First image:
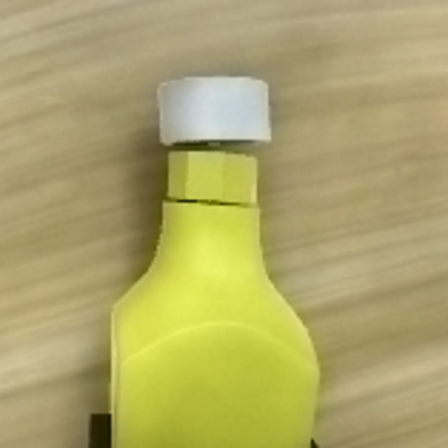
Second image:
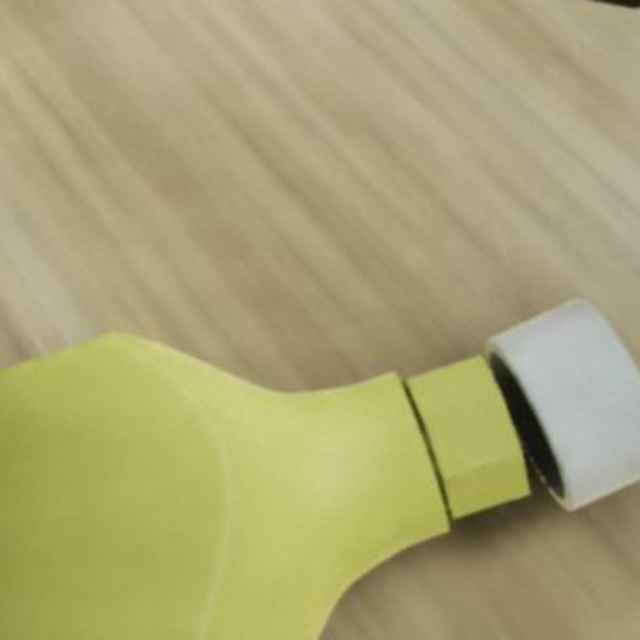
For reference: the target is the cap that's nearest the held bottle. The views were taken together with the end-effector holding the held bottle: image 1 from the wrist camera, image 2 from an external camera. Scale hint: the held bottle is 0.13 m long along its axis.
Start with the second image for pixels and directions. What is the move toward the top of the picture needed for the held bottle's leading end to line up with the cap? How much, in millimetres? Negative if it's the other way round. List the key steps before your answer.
Leading end at [501, 423], cap at [527, 424]
Gap along the axis ≈ 3.4 mm
Pushed straight in, it lands at [523, 413]
Its miss has a component of 11.4 px toward the top of the picture
Scale that way ≈ 7.13 px/mm
Offset = 11.4 / 7.13 = 1.6 mm
Answer: -1.6
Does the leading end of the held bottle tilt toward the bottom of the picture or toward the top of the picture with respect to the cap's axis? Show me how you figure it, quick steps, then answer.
Leading end at [501, 423]
50 mm back along its center line: [170, 536]
If it were straight, that would be at [184, 572]
The difference has a component of 38.4 px toward the top of the picture
At about 7.09 px/mm, that's 38.4 / 7.09 = 5.4 mm
Its rear end leans asin(5.4 / 50) = 6° that way, so its leading end points toward the bottom of the picture
Answer: down
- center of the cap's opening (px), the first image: [216, 141]
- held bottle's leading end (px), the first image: [214, 155]
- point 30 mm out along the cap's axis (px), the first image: [221, 260]
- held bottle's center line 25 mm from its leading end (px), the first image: [210, 256]
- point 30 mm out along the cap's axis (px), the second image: [337, 513]
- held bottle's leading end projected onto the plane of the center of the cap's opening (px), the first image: [213, 141]
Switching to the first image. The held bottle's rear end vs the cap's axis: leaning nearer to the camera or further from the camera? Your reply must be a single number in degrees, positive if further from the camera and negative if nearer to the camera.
-4
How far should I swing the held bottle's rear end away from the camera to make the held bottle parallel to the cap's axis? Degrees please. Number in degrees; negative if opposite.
4
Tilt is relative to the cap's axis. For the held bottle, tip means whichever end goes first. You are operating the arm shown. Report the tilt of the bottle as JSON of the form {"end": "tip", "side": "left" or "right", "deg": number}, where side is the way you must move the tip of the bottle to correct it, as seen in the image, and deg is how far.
{"end": "tip", "side": "left", "deg": 5}
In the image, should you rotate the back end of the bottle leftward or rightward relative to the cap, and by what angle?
Rightward, 5°
